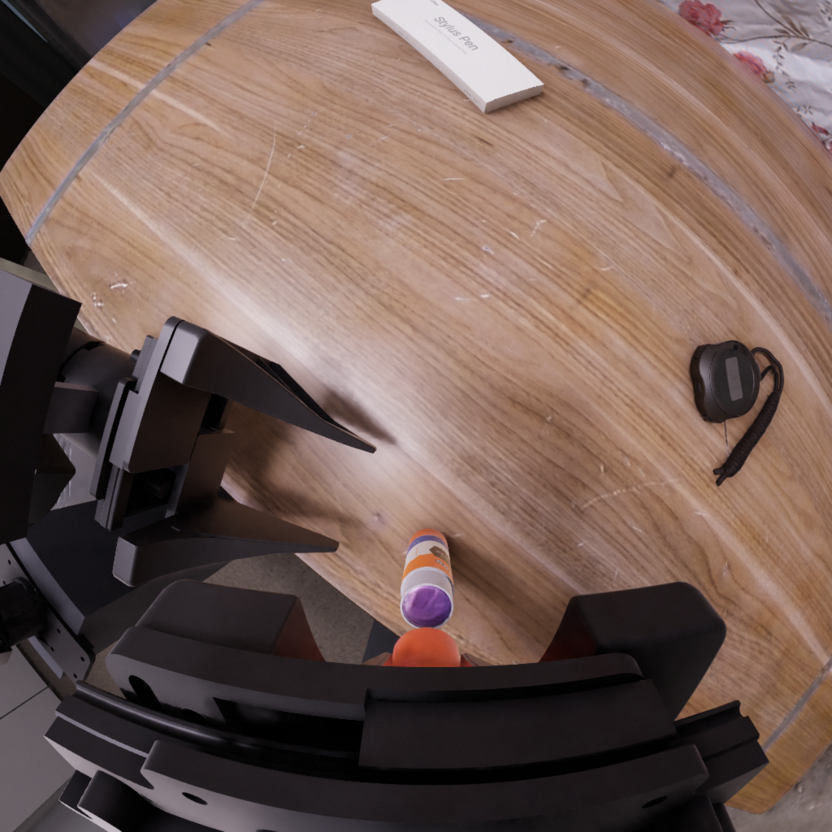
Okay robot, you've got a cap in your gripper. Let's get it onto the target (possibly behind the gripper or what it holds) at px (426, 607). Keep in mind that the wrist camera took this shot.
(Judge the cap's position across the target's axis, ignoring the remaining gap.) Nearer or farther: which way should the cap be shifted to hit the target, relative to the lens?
Nearer
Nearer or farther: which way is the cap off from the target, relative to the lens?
Farther
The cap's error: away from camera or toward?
Away from the camera.
